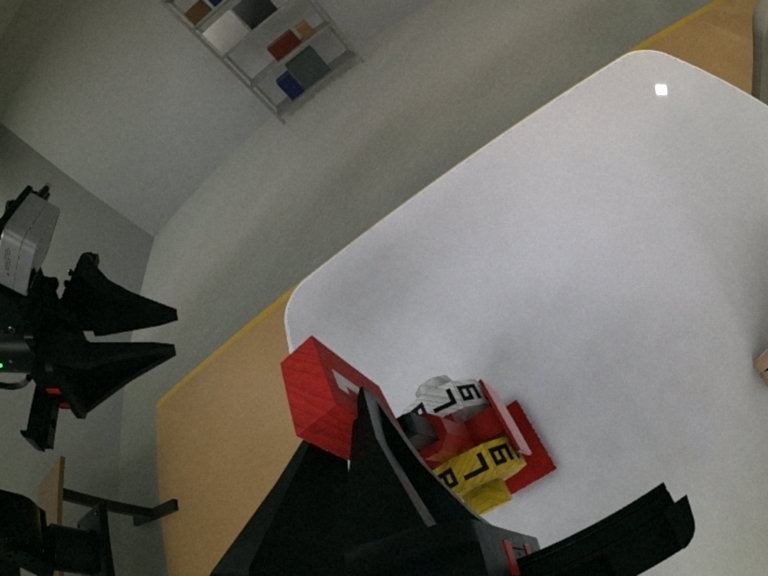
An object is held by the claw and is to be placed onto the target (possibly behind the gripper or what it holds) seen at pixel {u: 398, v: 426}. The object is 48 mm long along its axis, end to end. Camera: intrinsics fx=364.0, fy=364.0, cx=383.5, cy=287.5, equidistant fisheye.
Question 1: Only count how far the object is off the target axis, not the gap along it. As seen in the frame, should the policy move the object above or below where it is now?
Above

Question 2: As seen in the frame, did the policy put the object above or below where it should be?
Below

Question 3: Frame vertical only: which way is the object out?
Toward the bottom

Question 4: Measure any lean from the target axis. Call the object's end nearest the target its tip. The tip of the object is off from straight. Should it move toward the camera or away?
away

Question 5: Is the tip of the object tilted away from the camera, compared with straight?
No

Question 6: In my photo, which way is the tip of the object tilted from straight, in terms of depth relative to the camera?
Toward the camera

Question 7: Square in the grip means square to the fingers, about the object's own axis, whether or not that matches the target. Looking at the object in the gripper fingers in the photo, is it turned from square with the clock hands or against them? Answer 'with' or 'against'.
against

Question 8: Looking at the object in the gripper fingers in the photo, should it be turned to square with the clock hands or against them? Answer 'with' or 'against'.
with

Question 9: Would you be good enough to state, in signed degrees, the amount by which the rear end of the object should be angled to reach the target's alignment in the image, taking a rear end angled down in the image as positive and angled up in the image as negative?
+9.0°

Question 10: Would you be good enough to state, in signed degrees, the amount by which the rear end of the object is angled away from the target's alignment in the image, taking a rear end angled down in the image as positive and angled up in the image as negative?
-9.0°

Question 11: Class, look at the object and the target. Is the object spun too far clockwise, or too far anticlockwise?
anticlockwise

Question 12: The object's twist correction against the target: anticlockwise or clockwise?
The twist correction is clockwise.

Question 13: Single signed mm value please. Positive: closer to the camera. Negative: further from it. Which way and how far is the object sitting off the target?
-6
